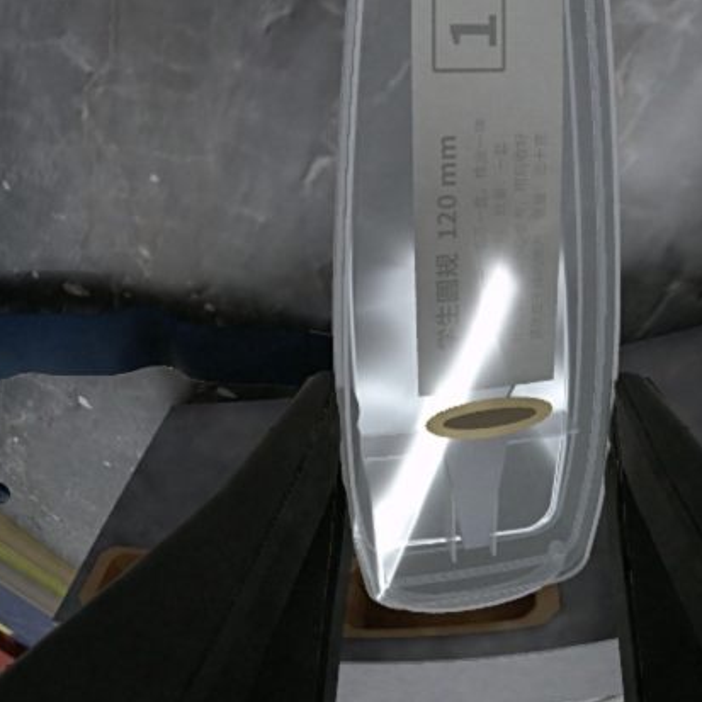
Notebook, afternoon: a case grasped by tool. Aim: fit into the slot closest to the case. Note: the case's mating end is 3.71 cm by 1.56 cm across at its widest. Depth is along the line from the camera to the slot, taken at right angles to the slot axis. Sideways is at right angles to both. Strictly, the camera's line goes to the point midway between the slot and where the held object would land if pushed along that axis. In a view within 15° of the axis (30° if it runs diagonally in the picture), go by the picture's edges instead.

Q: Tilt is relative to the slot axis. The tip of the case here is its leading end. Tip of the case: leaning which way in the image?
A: Left
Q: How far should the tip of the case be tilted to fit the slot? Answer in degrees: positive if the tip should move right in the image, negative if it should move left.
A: +16°
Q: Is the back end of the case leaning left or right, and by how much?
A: Right, 16°
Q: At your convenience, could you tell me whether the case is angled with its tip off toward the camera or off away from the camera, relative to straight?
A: Toward
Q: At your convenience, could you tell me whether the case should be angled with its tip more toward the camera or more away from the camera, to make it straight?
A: Away
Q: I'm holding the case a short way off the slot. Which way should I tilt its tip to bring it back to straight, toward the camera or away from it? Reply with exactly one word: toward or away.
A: away
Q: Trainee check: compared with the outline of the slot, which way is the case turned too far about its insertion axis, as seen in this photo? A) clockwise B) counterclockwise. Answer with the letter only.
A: B
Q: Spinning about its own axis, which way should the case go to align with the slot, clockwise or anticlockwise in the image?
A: It should go clockwise.
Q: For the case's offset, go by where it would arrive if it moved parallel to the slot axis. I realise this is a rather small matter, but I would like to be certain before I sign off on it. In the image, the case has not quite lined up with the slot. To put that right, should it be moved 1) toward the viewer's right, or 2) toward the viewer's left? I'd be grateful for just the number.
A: 2
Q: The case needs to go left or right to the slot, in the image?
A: Left
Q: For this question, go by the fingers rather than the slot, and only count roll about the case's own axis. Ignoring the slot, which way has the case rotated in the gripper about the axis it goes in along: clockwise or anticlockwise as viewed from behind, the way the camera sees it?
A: anticlockwise
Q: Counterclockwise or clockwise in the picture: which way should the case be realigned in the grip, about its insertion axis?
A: clockwise
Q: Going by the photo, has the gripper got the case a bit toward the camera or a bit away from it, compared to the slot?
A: A bit toward the camera, 8.3 mm.
